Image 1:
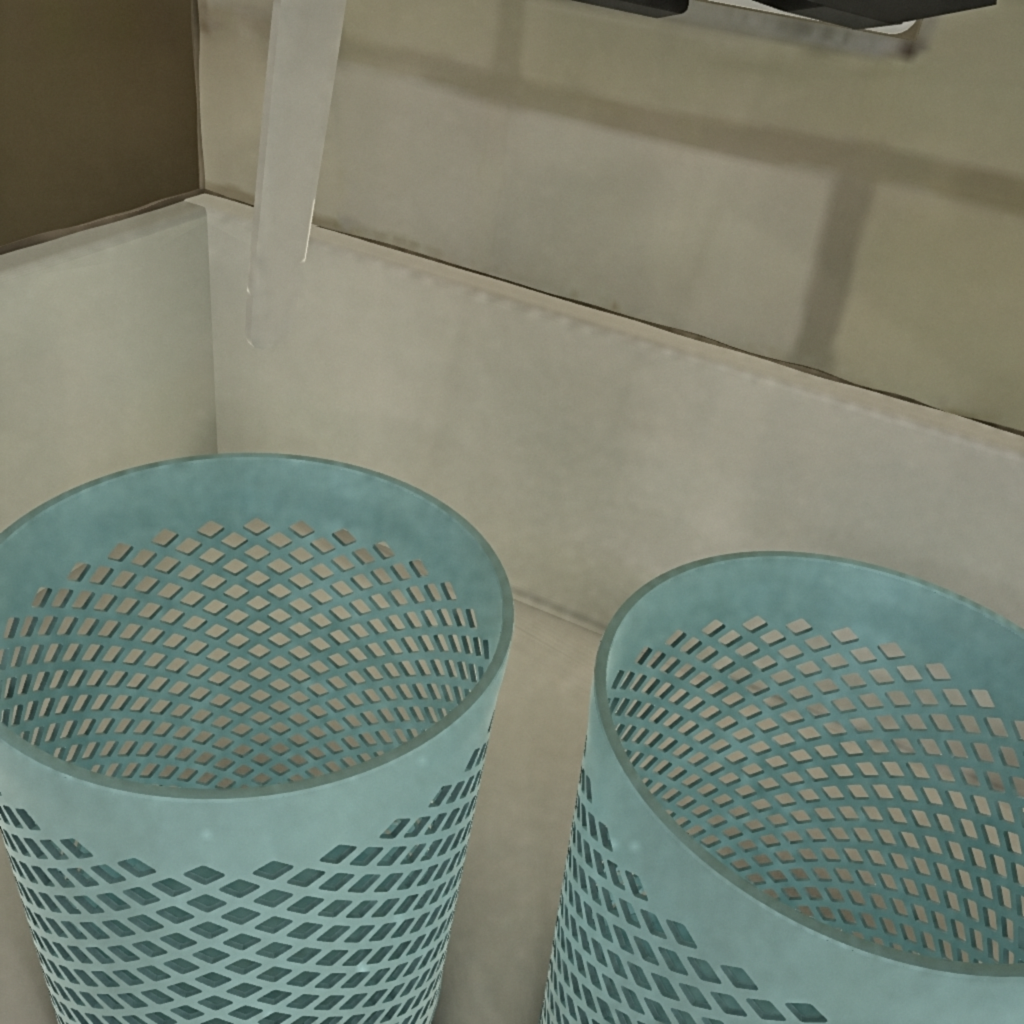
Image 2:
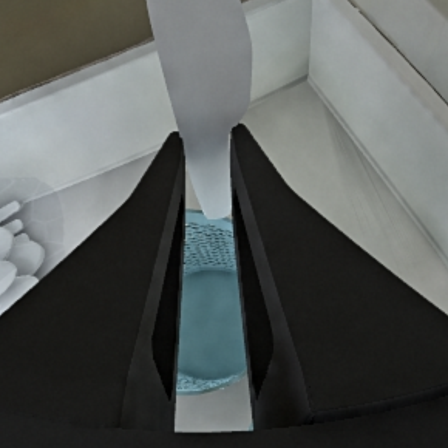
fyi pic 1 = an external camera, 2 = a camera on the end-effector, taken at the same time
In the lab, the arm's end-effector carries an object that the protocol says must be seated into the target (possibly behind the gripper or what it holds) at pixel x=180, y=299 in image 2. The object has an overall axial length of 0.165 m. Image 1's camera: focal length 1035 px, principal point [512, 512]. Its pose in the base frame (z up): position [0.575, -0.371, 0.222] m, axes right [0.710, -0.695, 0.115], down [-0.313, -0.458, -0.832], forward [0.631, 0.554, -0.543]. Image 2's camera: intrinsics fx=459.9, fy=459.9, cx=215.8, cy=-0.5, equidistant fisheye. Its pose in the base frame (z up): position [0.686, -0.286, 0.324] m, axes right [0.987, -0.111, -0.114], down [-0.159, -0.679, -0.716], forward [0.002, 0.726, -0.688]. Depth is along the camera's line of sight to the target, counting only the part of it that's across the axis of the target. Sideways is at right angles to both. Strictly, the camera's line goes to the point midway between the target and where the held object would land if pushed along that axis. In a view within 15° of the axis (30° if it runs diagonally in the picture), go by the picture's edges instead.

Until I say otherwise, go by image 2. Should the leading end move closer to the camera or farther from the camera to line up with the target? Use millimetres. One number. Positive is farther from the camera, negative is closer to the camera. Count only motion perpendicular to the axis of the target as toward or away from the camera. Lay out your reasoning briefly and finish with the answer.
Image 2: leading end at [218, 216], target at [180, 299]
Image 1: leading end at [266, 345], target at [247, 588]
Let g be the gap along the axis, d the offset away from image 2's camera, and s the offset to the right in image 2
s ≈ 33.6 mm
In image 2 it looks 11.2 mm out along the axis: 0.24 g + 0.92 d - 0.31 s = 11.2
In image 1 it looks 44.7 mm out along the axis: 0.79 g + 0.34 d + 0.51 s = 44.7
Solving: g = 27.9 mm, d = 16.2 mm
So: -16.2
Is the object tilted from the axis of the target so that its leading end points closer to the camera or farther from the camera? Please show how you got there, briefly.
Leading end at [218, 216]
50 mm back along its center line: [214, 183]
If it were straight, that would be at [201, 166]
The difference has a component of 20.3 px closer to the camera
At about 2.8 px/mm, that's 20.3 / 2.8 = 7.3 mm
Its tail end leans asin(7.3 / 50) = 8° that way, so its leading end points farther from the camera
So: farther
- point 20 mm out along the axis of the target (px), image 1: [244, 489]
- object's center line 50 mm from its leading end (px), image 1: [304, 68]
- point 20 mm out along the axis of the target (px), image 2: [171, 292]
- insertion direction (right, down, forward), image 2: [0.11, 0.72, 0.69]
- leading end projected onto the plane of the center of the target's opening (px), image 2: [224, 235]
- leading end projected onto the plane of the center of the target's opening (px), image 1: [268, 473]
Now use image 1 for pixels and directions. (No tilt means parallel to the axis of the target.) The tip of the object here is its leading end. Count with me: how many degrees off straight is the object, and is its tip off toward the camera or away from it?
4 degrees, away from the camera.
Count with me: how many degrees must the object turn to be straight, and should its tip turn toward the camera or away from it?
4 degrees, toward the camera.
